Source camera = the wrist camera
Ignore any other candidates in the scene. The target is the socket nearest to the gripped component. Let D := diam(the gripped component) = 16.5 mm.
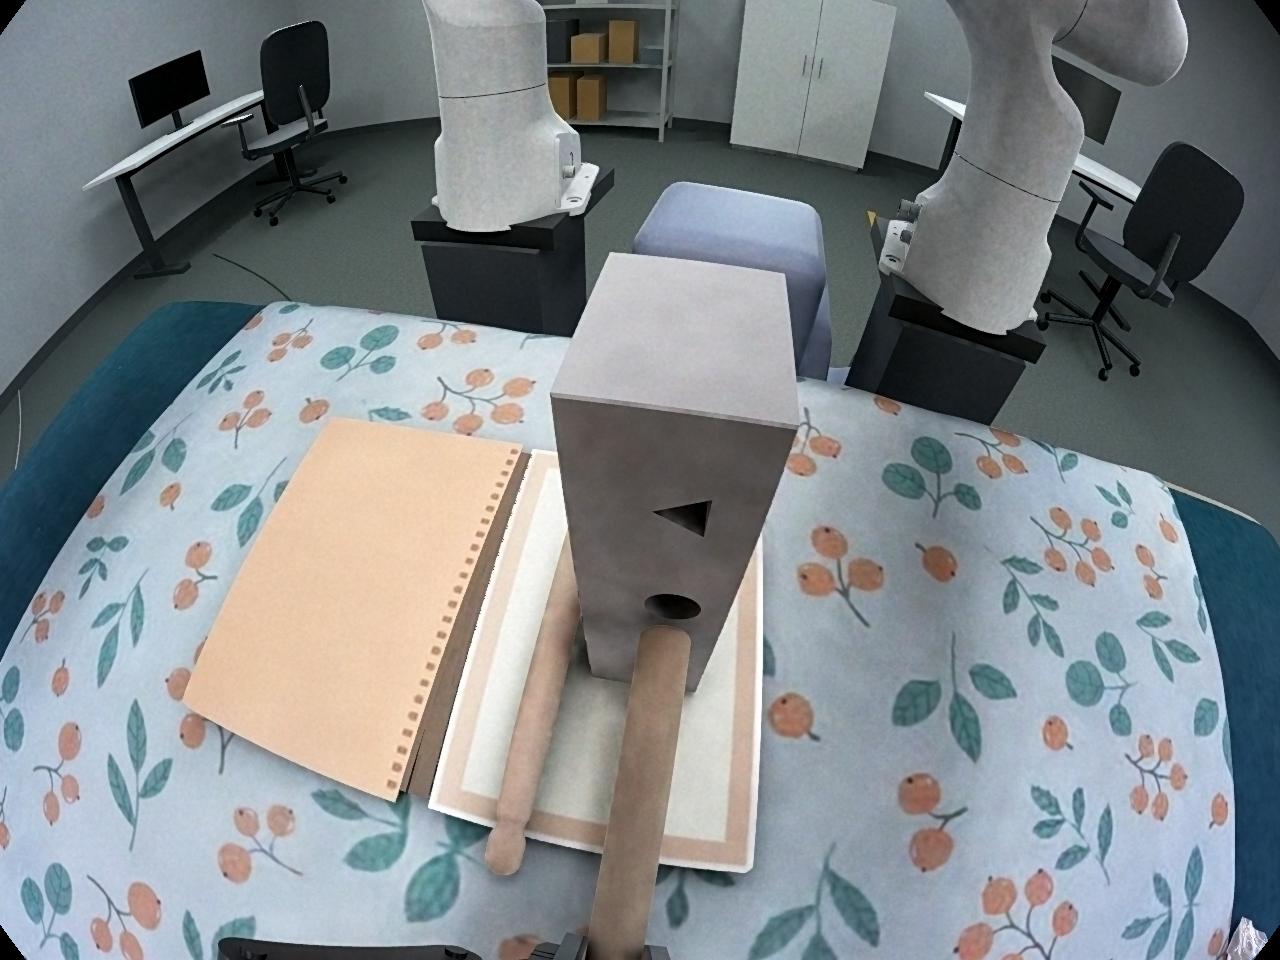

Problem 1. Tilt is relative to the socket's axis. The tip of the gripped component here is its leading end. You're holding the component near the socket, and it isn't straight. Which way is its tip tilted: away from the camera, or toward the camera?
toward
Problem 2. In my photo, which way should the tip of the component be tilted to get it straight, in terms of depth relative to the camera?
Away from the camera
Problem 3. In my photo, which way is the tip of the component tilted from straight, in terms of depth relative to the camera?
Toward the camera
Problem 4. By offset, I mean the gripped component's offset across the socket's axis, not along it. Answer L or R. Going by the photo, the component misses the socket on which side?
L
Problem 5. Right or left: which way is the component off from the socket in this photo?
It's off to the left.
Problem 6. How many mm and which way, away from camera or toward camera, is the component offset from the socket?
10.2 mm away from the camera.
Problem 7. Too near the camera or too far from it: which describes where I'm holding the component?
Too far from it.
